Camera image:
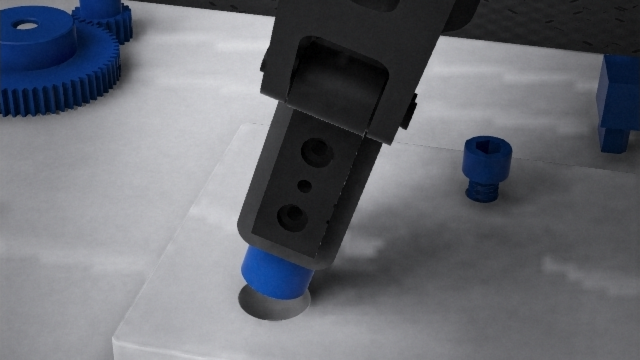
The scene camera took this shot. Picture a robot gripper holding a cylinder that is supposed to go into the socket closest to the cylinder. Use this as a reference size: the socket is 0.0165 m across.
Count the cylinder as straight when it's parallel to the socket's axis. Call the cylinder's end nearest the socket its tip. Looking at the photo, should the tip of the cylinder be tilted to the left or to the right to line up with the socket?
To the right.
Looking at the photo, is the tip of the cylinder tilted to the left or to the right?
To the left.
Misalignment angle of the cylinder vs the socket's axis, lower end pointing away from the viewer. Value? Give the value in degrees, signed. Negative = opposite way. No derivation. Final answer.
1
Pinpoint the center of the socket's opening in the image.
(274, 297)
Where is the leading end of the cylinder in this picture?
(274, 277)
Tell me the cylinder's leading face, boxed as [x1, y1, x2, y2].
[240, 255, 307, 301]
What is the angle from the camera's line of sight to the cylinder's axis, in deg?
54
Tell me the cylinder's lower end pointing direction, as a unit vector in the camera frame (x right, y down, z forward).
[-0.31, 0.81, 0.50]
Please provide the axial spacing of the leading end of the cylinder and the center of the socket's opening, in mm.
6.2
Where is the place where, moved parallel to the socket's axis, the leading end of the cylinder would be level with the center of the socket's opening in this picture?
(274, 298)
